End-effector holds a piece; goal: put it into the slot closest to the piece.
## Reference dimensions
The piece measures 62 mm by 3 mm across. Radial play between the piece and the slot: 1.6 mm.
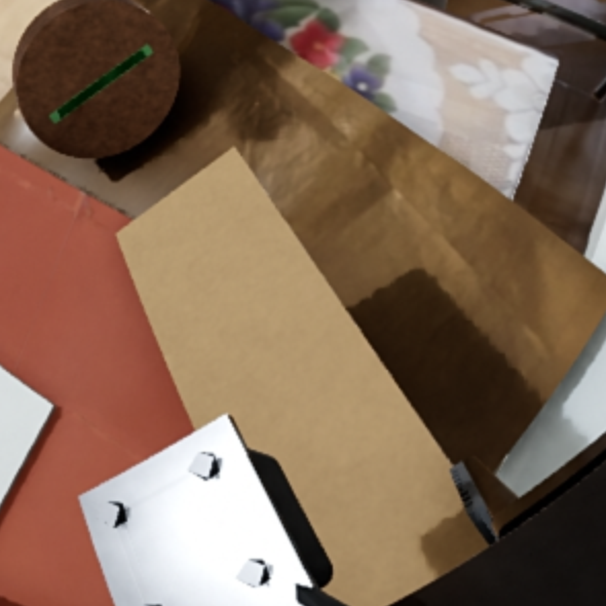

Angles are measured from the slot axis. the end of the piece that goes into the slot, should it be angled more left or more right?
left
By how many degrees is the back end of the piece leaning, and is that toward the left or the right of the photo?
2°, toward the left.
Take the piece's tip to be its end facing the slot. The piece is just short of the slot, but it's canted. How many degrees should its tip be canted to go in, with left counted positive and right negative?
+2°
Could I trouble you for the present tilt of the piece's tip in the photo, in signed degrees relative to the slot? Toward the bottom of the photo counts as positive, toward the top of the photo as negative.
-8°
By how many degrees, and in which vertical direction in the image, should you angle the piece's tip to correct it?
8° down
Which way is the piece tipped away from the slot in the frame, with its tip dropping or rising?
rising
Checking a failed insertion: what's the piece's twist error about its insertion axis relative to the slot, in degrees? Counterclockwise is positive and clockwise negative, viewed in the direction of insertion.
5°
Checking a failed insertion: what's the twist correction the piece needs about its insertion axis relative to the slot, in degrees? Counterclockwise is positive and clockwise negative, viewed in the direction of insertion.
-5°
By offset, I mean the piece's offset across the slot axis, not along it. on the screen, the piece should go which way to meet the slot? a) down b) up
a
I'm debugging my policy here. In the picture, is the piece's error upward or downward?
Upward
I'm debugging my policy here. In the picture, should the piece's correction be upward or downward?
Downward
